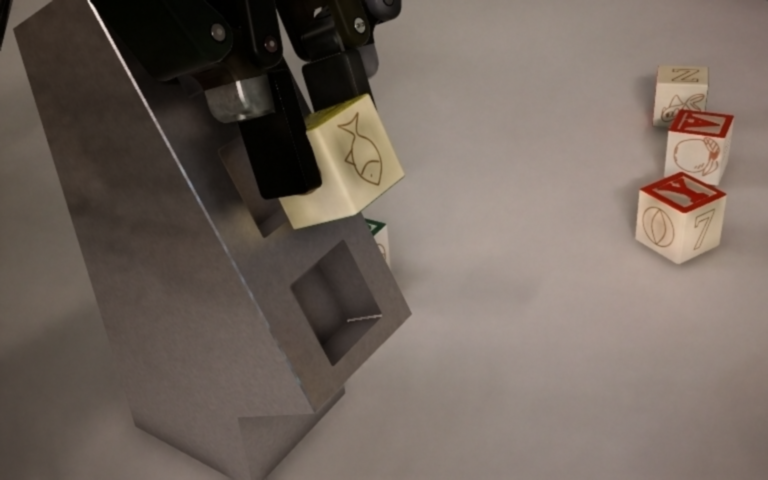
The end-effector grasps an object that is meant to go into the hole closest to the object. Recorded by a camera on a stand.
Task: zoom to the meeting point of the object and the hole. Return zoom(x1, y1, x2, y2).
zoom(120, 10, 420, 310)
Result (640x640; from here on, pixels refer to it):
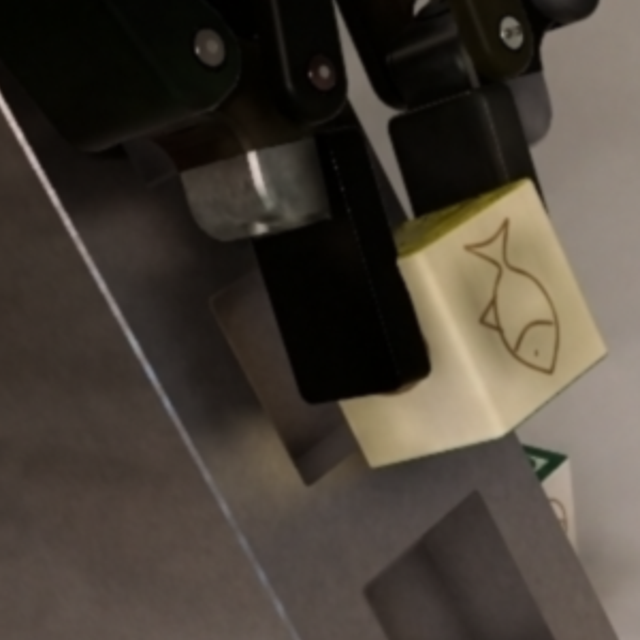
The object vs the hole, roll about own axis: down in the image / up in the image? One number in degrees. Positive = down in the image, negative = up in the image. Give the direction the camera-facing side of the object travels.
-1
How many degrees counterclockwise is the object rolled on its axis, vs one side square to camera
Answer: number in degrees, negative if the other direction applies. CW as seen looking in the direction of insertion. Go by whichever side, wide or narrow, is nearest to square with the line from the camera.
12
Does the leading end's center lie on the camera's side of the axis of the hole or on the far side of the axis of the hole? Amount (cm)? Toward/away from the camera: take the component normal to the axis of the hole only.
1.1 cm to the far side
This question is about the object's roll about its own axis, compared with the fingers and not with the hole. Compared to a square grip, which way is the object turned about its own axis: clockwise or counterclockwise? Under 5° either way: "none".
counterclockwise
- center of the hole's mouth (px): (322, 348)
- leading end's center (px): (386, 344)
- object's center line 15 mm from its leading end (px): (450, 326)
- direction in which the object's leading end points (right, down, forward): [-0.72, 0.14, 0.68]
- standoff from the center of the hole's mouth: 0.2 cm
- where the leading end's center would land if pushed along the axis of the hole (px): (377, 347)
